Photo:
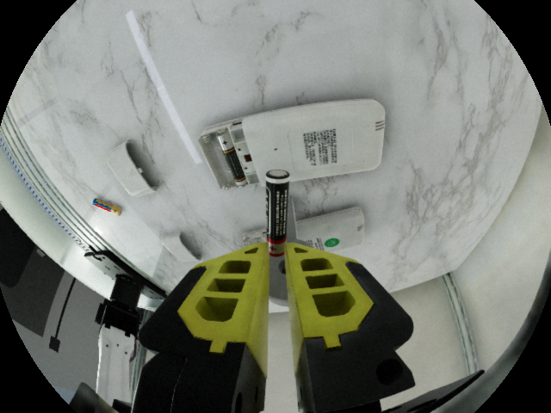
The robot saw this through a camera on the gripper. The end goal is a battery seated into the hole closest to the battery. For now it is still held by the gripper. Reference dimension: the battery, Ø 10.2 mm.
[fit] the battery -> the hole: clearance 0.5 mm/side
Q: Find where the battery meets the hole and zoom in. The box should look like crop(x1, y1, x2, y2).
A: crop(200, 170, 330, 300)
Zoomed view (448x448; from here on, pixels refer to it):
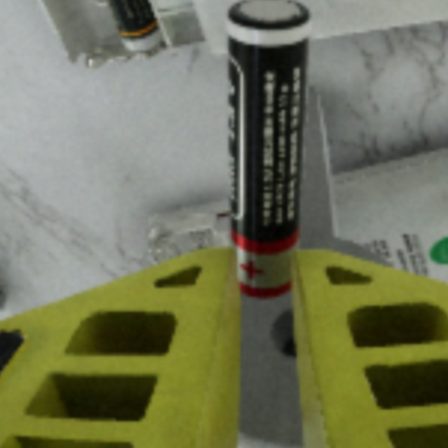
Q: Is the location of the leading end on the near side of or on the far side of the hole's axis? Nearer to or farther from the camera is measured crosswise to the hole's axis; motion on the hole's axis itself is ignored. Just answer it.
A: Near side
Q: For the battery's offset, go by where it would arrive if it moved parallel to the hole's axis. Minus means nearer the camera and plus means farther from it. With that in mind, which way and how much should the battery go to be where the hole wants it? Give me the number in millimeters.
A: +5.3 mm
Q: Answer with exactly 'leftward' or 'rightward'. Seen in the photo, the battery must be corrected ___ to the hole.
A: rightward
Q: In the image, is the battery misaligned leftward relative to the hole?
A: Yes
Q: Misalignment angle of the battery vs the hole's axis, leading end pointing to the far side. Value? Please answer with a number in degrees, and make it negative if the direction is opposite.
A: -11.0
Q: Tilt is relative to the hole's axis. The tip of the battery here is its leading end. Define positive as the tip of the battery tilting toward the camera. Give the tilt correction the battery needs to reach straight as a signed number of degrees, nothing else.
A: -11.0
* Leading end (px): (263, 283)
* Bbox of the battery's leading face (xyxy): [231, 262, 296, 305]
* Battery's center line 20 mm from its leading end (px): (266, 177)
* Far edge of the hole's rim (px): (289, 308)
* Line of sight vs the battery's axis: 46.8 degrees
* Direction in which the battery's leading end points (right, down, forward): [-0.01, 0.87, 0.50]
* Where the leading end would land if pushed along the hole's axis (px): (294, 358)
